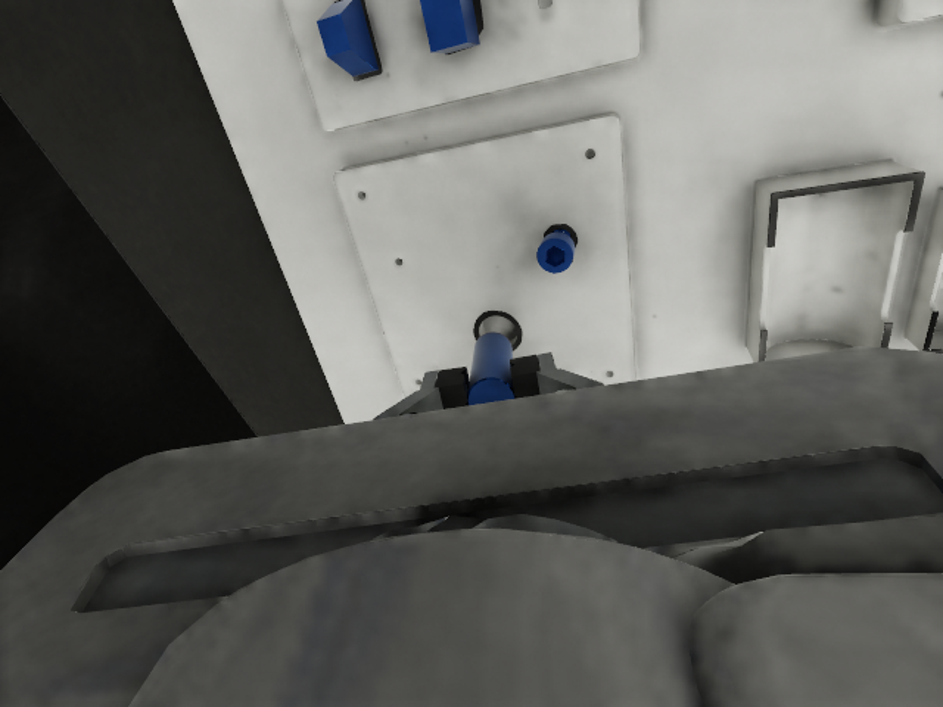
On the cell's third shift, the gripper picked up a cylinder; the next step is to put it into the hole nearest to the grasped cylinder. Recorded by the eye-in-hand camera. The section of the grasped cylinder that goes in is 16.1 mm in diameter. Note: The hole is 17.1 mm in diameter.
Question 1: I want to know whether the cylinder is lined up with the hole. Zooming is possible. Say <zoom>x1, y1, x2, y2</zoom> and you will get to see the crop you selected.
<zoom>350, 240, 560, 450</zoom>
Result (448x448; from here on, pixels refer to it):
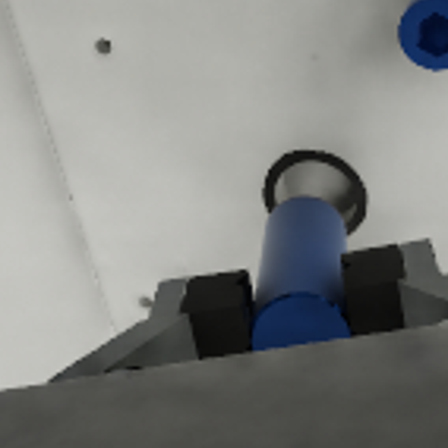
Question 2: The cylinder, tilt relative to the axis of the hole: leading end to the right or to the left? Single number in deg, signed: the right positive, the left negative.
-7
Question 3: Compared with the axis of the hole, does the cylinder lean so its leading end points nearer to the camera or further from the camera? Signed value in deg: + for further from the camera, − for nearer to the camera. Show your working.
Leading end at [304, 233]
30 mm back along its center line: [302, 289]
If it were straight, that would be at [268, 317]
The difference has a component of 35.4 px nearer to the camera
At about 4.67 px/mm, that's 35.4 / 4.67 = 7.6 mm
Its tail end leans asin(7.6 / 30) = 15° that way, so its leading end points further from the camera
Final answer: +15
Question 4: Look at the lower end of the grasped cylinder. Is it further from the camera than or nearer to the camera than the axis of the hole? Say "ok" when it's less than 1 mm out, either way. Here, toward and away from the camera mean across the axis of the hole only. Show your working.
Leading end at [304, 233], hole at [315, 198]
Gap along the axis ≈ 10.6 mm
Pushed straight in, it lands at [315, 208]
Its miss has a component of 8.6 px further from the camera
Scale that way ≈ 4.17 px/mm
Offset = 8.6 / 4.17 = 2.1 mm
Final answer: further
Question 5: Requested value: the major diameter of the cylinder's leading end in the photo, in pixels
81 px
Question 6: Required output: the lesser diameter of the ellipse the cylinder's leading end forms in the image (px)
76 px
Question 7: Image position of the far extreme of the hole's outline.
[300, 231]
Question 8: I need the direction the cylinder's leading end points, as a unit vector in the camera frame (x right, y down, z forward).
[0.06, -0.33, 0.94]
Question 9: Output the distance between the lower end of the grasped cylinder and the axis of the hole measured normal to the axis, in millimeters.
2.3 mm
